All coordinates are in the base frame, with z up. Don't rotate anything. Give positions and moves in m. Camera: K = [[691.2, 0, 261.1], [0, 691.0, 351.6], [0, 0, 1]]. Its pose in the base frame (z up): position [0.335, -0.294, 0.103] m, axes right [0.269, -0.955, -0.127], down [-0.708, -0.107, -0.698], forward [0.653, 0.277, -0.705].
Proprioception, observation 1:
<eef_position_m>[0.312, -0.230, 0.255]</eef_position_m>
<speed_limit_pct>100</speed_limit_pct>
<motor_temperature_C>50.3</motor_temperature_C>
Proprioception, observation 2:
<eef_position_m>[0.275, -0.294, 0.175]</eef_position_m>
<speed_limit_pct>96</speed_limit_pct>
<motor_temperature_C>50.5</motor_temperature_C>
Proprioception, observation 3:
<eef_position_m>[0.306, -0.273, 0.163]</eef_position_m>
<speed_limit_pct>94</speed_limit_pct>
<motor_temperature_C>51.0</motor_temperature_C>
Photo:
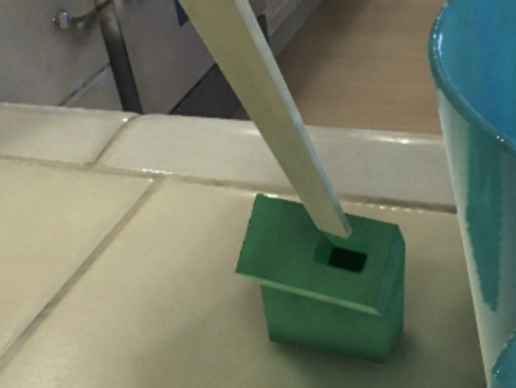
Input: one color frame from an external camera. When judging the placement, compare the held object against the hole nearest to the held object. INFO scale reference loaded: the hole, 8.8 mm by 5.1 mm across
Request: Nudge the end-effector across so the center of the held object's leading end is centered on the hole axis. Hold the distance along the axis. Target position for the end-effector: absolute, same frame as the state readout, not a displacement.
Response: [0.306, -0.270, 0.163]
